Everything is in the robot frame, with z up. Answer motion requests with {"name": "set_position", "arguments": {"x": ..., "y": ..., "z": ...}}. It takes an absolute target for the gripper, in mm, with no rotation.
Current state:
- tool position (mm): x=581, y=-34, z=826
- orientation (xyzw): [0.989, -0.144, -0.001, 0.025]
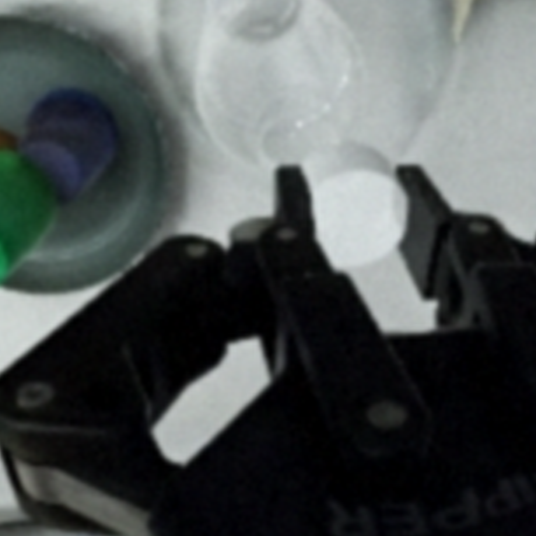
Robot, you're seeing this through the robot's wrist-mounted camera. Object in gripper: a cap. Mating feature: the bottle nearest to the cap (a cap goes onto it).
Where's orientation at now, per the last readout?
[0.989, -0.144, -0.001, 0.025]
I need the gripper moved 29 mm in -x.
{"name": "set_position", "arguments": {"x": 552, "y": -34, "z": 826}}
